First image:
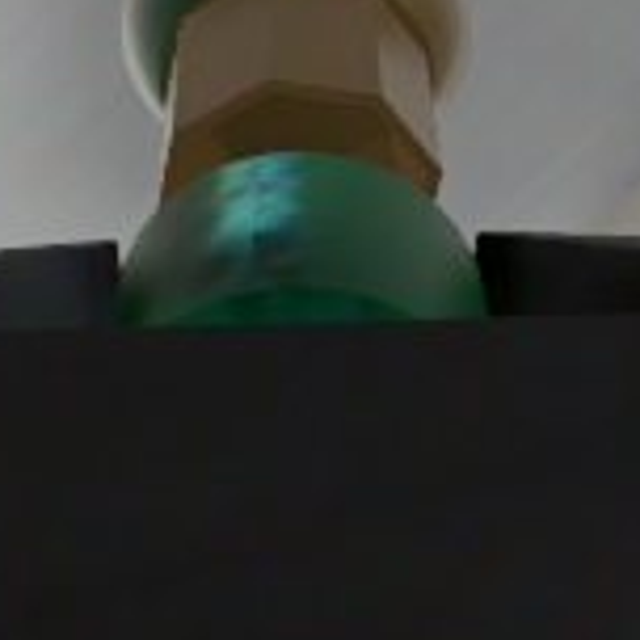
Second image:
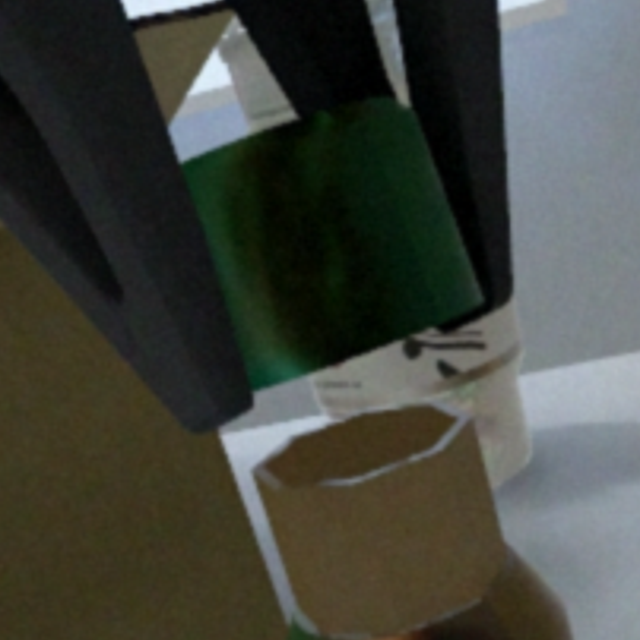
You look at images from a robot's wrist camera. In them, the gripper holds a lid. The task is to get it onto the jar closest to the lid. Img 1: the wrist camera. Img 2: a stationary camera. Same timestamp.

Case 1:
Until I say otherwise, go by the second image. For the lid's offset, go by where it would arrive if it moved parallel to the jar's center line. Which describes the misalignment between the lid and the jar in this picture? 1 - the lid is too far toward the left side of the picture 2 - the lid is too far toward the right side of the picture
2
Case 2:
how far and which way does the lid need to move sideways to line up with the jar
1.7 mm left
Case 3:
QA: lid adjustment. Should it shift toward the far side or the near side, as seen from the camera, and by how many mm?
Far side, 3.2 mm
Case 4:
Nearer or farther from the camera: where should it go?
farther
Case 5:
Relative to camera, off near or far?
Near
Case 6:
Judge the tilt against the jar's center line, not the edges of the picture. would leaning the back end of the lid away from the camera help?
no
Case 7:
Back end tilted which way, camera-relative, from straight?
Away from the camera.
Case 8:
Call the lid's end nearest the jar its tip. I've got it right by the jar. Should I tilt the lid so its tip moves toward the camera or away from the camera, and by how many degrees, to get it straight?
Tip away from the camera, 9°
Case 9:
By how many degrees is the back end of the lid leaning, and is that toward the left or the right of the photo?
4°, toward the left.
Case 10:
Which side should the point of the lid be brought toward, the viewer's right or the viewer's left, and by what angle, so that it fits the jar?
The viewer's left, 4°
